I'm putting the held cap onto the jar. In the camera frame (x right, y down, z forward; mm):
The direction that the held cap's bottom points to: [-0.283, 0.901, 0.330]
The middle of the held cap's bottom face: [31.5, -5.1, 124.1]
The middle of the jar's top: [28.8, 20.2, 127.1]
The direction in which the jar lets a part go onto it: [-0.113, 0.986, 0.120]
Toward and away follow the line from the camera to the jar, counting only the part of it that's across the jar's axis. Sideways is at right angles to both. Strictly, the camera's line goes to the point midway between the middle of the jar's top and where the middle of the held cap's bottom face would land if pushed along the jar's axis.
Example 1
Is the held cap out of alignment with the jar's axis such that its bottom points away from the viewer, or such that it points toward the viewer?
away
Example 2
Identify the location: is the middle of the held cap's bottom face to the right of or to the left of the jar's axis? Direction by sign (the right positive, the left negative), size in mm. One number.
-0.2
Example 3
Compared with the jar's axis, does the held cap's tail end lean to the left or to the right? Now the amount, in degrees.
right, 13 degrees
